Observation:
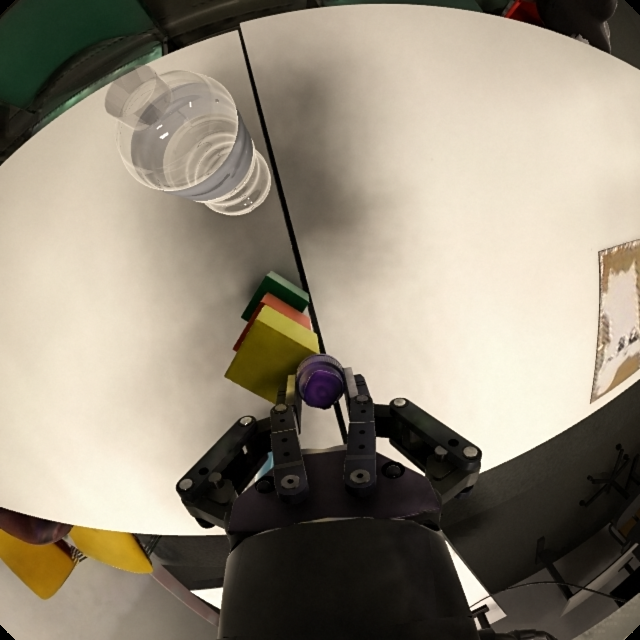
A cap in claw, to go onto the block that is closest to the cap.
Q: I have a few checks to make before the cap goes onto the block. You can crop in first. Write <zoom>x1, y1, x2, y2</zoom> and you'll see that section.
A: <zoom>170, 210, 460, 500</zoom>
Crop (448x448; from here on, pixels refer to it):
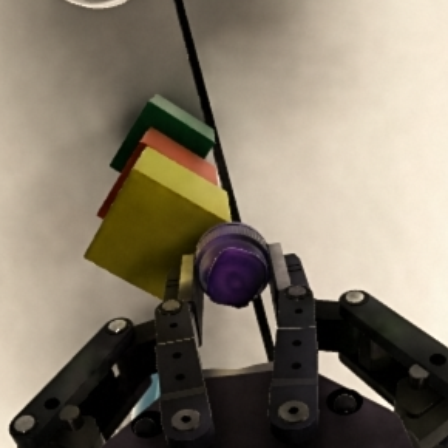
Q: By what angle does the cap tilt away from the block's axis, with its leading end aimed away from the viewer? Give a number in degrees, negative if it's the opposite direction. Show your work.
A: If it were straight, the cap would be seen about 25° from end-on
It's seen about 20° from end-on
Its tail end leans 25 - 20 = 5° toward the viewer, so its leading end points away from the viewer
So: 5
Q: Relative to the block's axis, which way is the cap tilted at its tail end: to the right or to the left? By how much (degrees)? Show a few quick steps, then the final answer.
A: Leading end at (232, 256)
20 mm back along its center line: (233, 273)
If it were straight, that would be at (234, 277)
The difference has a component of 1.6 px to the left
At about 2.54 px/mm, that's 1.6 / 2.54 = 0.6 mm
Its tail end leans asin(0.6 / 20) = 2° that way, so its leading end points to the right
So: Left, 2°
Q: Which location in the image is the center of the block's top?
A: (155, 242)
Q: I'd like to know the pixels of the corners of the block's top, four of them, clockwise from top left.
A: (132, 166), (233, 224), (176, 309), (82, 258)
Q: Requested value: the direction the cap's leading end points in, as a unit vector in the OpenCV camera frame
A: [-0.02, -0.16, 0.99]
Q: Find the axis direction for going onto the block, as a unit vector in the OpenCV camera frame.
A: [-0.05, -0.24, 0.97]
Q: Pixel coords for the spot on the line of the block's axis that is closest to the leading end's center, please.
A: (153, 247)
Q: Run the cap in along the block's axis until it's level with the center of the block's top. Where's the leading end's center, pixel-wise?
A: (231, 251)
